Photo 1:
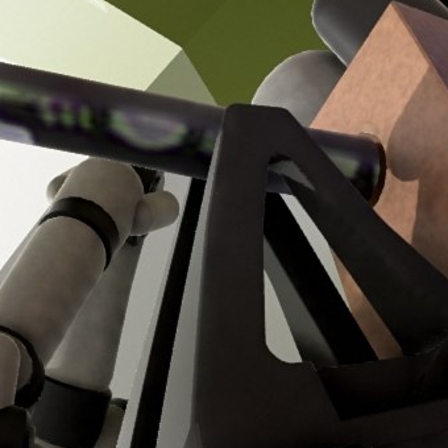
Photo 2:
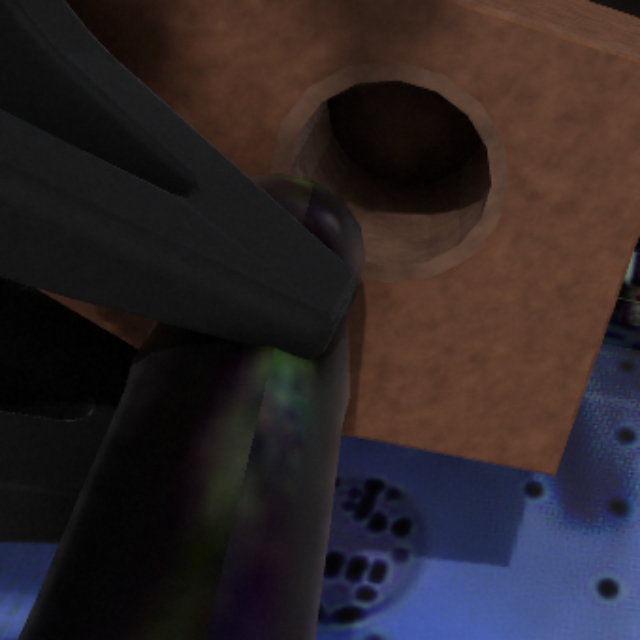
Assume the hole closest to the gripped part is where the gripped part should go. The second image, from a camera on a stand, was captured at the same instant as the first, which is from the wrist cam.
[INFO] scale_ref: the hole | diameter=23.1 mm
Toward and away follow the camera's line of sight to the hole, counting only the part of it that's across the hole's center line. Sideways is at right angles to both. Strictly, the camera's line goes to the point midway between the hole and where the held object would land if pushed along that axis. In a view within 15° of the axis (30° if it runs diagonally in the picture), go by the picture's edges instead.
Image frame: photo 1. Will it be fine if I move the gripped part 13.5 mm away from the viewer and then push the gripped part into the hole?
No. Swing the gripped part's tail end 2 deg toward the bottom of the picture and 3 deg toward the viewer, pivoting on its leading end. Then make that move, and slide it straight in.
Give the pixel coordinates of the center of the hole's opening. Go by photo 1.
(359, 174)
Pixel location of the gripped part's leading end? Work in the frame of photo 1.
(363, 175)
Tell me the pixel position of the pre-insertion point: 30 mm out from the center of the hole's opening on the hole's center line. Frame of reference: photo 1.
(259, 158)
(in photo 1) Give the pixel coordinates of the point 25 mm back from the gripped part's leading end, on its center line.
(270, 155)
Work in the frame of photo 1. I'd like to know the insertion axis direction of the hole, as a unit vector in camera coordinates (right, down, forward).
[0.85, 0.11, 0.52]
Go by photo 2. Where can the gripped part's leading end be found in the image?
(280, 248)
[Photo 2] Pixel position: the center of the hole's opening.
(392, 176)
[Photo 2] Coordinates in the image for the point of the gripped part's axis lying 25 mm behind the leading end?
(253, 347)
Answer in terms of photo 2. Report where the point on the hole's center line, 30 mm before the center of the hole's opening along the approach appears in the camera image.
(369, 269)
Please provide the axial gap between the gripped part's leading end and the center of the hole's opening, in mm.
8.2 mm
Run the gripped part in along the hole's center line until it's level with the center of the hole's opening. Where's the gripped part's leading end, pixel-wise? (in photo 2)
(292, 224)
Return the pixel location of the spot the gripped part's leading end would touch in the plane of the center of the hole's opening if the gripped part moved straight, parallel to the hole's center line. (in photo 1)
(389, 179)
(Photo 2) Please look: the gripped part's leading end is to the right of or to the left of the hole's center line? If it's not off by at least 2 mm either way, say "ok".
Left
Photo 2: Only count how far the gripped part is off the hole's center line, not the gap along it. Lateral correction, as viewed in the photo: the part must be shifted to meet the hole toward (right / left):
Right
